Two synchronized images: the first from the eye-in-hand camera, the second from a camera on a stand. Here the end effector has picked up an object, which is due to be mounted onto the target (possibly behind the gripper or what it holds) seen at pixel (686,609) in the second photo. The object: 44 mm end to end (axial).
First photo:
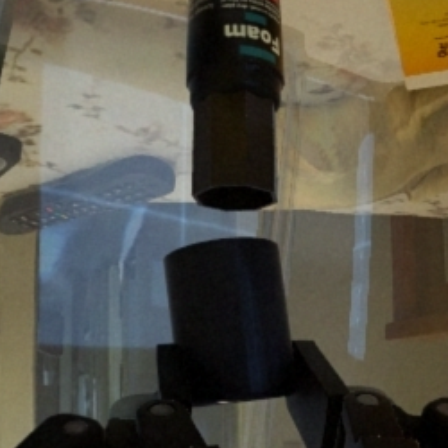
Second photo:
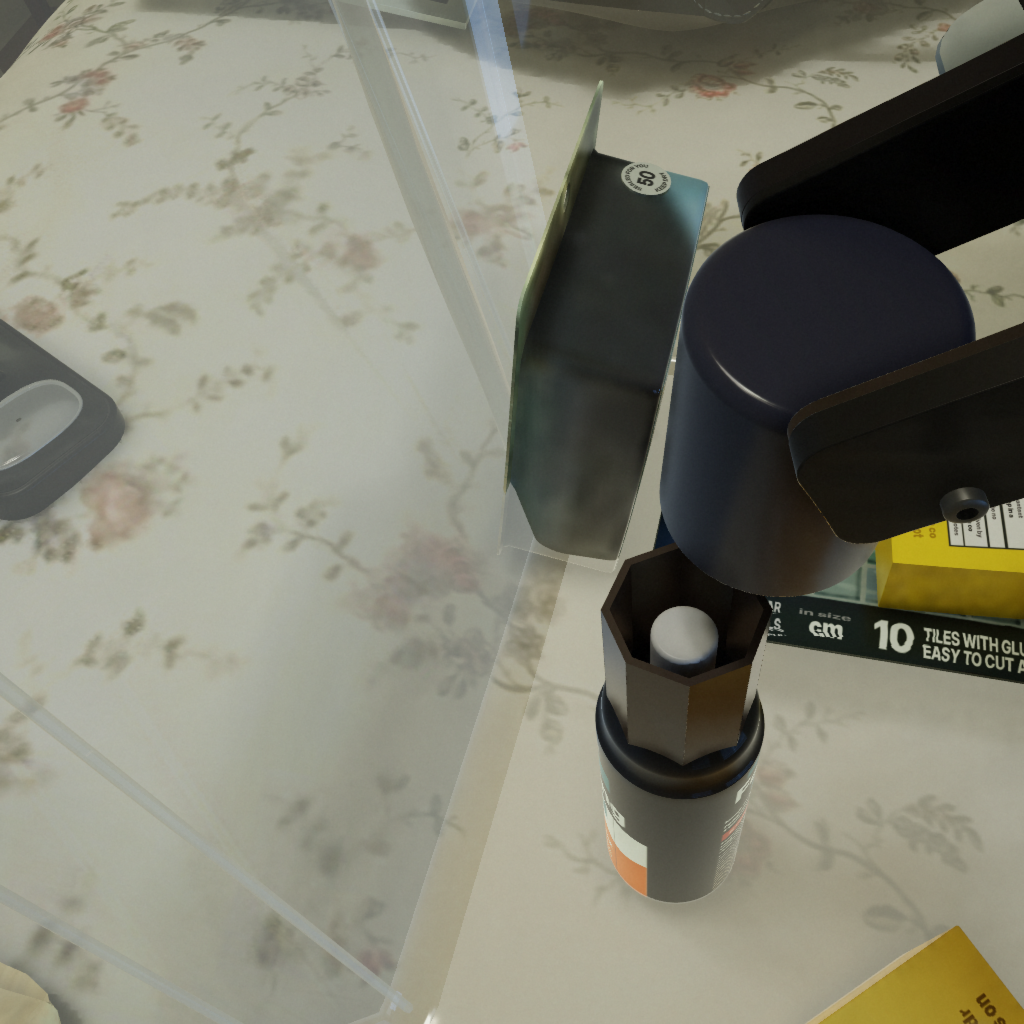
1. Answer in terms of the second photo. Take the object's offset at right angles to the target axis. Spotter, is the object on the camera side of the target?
No
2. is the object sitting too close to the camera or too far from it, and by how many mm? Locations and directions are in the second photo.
too far from the camera, 9.4 mm
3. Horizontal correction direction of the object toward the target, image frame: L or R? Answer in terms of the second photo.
L
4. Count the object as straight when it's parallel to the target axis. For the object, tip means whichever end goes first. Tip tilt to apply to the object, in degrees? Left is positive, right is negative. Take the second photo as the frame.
-3.6°
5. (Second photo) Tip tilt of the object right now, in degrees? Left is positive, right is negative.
+3.6°
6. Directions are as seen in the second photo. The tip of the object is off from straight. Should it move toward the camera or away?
toward
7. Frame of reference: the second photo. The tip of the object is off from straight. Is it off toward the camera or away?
away
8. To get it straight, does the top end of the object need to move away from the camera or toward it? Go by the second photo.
Away
